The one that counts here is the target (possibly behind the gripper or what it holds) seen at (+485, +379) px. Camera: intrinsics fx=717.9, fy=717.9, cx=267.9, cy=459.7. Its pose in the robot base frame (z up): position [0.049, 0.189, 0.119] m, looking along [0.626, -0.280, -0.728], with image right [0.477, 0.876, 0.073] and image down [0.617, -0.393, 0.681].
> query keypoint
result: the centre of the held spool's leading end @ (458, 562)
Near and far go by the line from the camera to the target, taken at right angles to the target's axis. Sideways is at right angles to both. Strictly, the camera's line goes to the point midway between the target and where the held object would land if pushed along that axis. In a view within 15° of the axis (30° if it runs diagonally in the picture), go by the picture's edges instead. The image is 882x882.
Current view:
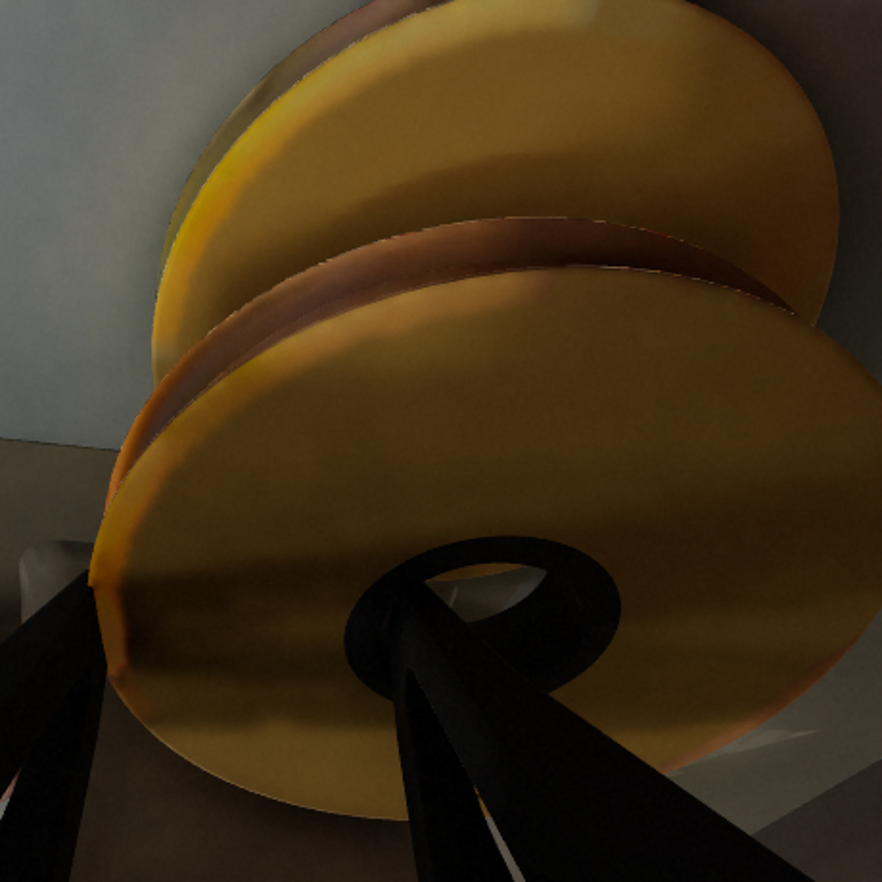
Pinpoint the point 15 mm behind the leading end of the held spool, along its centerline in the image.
(479, 631)
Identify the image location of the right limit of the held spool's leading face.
(846, 435)
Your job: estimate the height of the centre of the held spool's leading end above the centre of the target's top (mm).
27.4 mm
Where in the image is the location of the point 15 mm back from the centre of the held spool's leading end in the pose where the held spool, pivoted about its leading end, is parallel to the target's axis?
(483, 636)
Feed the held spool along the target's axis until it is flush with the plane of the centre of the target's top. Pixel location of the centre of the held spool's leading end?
(422, 455)
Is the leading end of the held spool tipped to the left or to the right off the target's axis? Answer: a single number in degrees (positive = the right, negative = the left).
1
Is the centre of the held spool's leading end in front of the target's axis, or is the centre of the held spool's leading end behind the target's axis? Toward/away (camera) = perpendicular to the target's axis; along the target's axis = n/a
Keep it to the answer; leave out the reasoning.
behind
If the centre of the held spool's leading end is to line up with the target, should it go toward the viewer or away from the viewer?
toward
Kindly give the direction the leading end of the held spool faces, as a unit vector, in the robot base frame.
[0.12, 0.01, -0.99]
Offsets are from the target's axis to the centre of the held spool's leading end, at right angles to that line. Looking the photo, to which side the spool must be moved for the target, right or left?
Right
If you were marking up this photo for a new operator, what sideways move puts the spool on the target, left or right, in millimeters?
Right, 16.2 mm
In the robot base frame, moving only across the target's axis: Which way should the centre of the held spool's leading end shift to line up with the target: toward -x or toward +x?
-x
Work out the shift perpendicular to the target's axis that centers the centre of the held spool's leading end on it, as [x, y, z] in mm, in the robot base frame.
[-11.9, 16.8, 0.0]
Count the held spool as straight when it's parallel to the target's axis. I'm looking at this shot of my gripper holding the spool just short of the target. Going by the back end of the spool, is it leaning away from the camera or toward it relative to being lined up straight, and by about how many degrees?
Toward the camera, 7°
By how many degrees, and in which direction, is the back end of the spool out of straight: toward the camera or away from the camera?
7°, toward the camera
